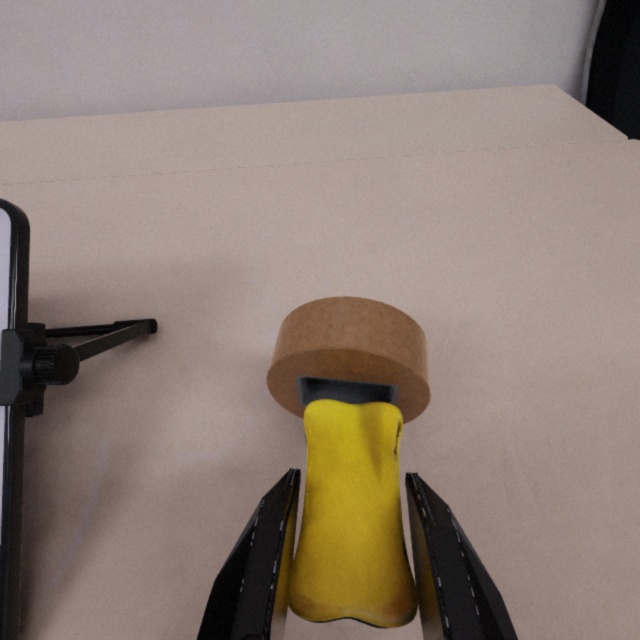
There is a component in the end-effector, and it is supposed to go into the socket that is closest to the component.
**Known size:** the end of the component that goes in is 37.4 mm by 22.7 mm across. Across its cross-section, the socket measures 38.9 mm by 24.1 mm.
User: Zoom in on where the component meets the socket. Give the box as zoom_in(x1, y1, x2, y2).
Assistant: zoom_in(190, 270, 560, 640)
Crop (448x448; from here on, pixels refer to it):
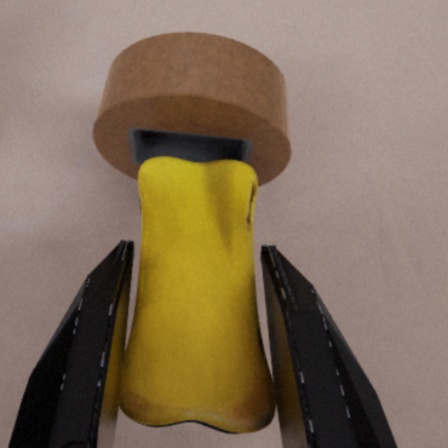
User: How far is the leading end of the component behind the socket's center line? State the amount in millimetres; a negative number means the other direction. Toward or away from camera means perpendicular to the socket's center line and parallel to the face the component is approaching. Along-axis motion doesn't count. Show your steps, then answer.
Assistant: Leading end at (195, 170), socket at (188, 152)
Gap along the axis ≈ 8.0 mm
Pushed straight in, it lands at (197, 149)
Its miss has a component of 4.8 px toward the viewer
Scale that way ≈ 1.42 px/mm
Offset = 4.8 / 1.42 = 3.4 mm
So: -3.4
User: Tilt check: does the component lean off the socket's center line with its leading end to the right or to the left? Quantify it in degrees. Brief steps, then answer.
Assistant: Leading end at (195, 170)
50 mm back along its center line: (194, 348)
If it were straight, that would be at (180, 346)
The difference has a component of 14.4 px to the right
At about 3.87 px/mm, that's 14.4 / 3.87 = 3.7 mm
Its back end leans asin(3.7 / 50) = 4° that way, so its leading end points to the left
So: Left, 4°
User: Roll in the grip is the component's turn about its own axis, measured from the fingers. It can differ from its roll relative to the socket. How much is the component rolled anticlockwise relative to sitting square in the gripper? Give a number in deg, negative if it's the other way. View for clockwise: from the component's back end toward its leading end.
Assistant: -1
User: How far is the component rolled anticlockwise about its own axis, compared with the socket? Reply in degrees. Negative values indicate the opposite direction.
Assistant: -1
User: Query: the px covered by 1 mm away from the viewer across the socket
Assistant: 1.4
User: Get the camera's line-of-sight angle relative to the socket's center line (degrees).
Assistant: 61°
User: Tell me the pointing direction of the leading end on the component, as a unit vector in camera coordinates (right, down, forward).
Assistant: [0.06, -0.77, 0.63]
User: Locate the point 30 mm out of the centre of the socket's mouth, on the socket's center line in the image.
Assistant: (179, 239)
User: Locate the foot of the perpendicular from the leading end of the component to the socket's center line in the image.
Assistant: (186, 173)
